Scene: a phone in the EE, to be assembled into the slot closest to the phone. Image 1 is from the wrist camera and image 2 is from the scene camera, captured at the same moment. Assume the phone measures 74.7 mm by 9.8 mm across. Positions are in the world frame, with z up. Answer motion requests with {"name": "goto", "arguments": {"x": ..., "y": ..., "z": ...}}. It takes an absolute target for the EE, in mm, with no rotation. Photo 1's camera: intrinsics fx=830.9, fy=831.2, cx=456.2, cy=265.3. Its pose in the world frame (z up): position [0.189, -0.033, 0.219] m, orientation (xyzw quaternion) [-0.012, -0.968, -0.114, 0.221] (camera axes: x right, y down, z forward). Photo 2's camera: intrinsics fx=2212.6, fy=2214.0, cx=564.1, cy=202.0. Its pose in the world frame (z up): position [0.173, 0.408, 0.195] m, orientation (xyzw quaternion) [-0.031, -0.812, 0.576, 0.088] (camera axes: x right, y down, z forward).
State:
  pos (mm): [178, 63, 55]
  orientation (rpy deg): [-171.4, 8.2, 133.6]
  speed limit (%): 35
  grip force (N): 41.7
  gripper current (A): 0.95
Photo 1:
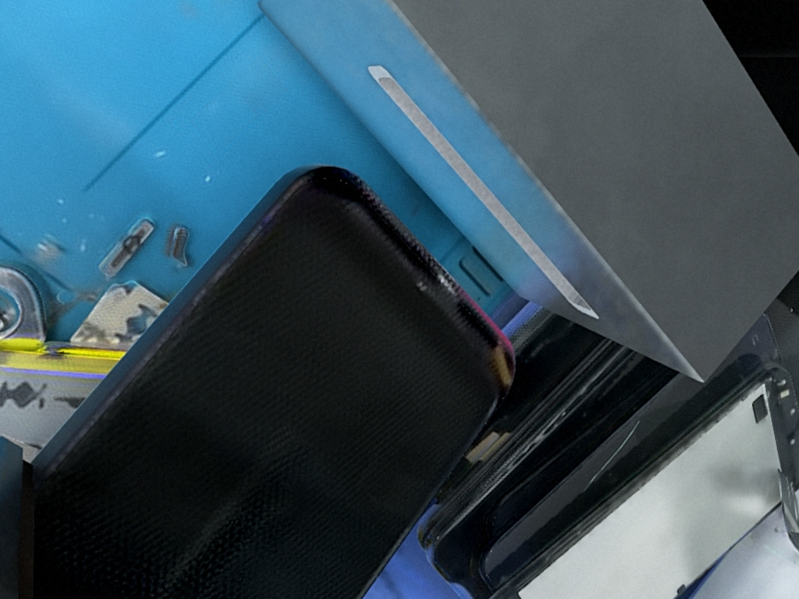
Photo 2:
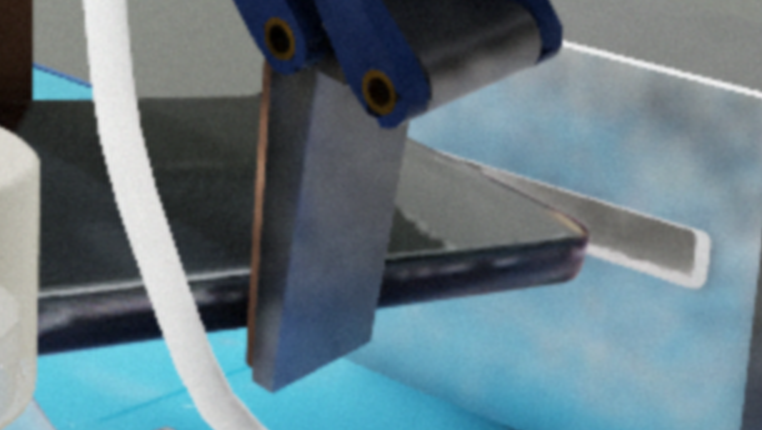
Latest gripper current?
0.95 A

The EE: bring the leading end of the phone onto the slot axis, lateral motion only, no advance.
{"name": "goto", "arguments": {"x": 175, "y": 66, "z": 47}}
